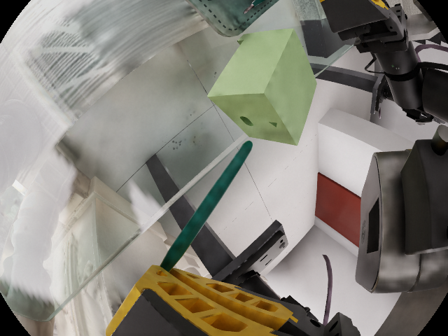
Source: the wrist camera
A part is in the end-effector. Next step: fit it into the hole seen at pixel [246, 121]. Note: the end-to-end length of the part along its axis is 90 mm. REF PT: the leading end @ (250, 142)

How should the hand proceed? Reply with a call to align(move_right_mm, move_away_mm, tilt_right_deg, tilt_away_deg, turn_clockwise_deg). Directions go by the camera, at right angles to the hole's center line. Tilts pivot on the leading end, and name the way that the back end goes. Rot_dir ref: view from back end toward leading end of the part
align(-5.5, -3.3, 8, -1, 0)

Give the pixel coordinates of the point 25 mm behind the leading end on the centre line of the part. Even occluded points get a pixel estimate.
(220, 188)

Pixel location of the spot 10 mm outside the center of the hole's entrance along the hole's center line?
(237, 140)

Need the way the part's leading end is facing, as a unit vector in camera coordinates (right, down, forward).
[0.55, -0.83, 0.09]

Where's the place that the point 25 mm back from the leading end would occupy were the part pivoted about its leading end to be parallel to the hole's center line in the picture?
(227, 192)

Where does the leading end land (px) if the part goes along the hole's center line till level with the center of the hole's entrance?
(256, 129)

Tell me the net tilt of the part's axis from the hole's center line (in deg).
8.0°
